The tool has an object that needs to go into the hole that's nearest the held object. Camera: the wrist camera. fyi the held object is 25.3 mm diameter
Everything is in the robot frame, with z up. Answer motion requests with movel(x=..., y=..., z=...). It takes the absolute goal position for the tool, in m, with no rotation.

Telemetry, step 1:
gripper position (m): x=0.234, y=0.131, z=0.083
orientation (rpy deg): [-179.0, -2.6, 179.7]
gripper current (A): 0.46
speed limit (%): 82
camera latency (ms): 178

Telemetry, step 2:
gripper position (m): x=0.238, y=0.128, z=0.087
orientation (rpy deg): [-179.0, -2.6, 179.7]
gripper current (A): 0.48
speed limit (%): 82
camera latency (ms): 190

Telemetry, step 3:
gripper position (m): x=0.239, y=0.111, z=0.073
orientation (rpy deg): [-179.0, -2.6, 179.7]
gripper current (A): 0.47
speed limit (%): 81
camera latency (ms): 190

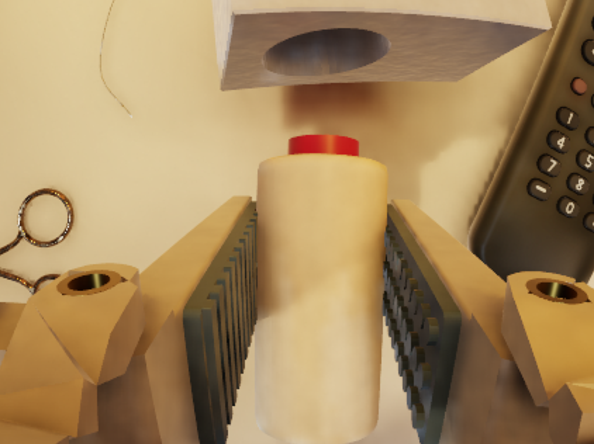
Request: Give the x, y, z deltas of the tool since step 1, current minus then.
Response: x=0.005, y=-0.020, z=-0.010
